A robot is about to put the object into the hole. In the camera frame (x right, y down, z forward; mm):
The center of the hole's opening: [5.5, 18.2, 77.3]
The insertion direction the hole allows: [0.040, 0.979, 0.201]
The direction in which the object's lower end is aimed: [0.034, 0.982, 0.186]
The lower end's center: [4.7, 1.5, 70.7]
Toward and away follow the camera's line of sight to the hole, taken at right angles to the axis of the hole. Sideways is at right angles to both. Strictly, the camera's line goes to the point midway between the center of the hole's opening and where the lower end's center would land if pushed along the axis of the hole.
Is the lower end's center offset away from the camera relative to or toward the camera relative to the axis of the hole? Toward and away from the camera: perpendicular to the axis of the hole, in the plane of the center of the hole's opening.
toward

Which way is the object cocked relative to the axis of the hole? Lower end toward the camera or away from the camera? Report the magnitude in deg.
toward, 0.9 deg

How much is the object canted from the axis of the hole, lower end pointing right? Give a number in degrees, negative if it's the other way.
-0.3
